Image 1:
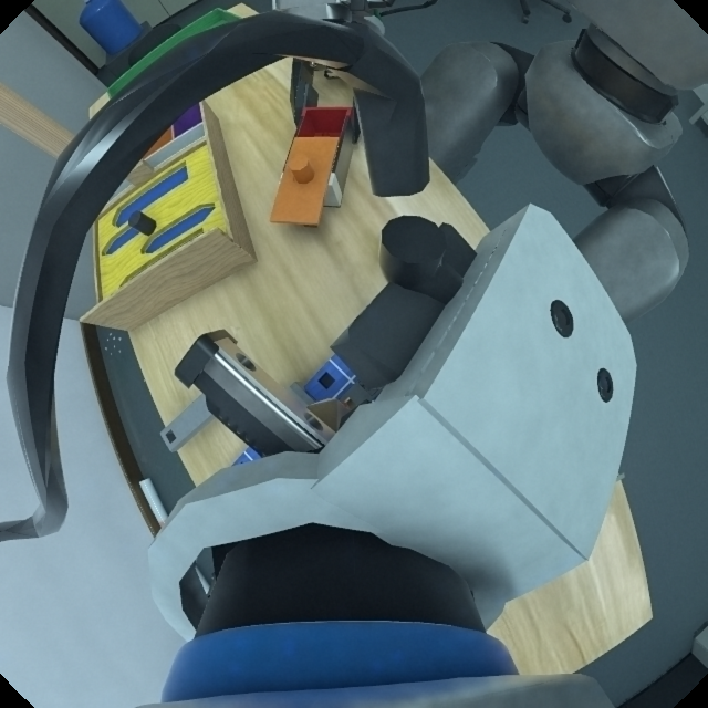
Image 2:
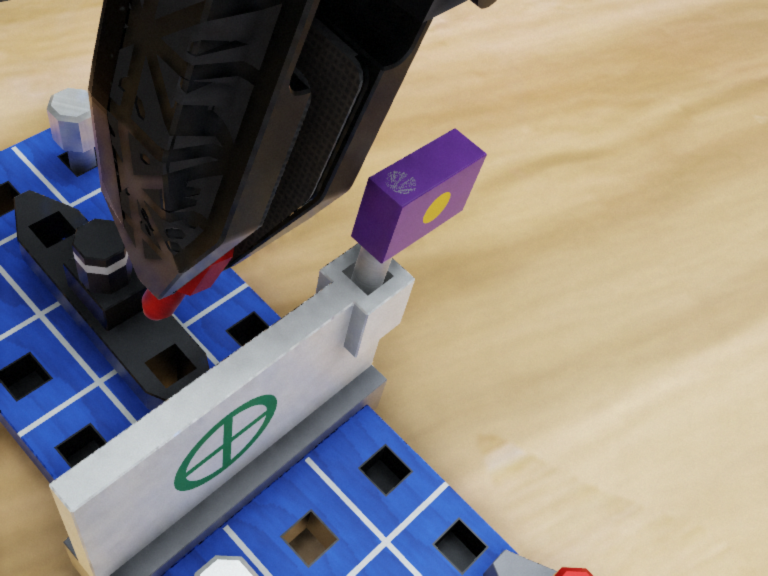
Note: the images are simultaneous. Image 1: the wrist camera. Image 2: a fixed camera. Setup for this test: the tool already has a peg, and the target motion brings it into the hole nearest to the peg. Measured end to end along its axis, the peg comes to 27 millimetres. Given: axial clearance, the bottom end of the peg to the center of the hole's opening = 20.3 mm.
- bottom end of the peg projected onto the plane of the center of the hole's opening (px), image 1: (348, 401)
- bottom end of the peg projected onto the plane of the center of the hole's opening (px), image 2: (158, 364)
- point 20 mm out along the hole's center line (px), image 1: (343, 409)
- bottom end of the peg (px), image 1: (343, 405)
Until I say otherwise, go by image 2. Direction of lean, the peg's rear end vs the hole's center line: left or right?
right
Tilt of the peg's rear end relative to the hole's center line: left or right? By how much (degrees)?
right, 21°
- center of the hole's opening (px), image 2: (170, 365)
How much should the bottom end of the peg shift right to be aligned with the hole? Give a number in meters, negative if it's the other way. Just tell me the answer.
0.002
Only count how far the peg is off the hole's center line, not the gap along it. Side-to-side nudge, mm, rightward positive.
2 mm
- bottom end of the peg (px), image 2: (153, 311)
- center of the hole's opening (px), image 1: (348, 406)
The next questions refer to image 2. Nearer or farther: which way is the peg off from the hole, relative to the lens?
Farther
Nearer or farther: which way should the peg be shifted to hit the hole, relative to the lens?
Nearer
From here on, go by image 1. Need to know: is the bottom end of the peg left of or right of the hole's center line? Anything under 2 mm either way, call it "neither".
neither
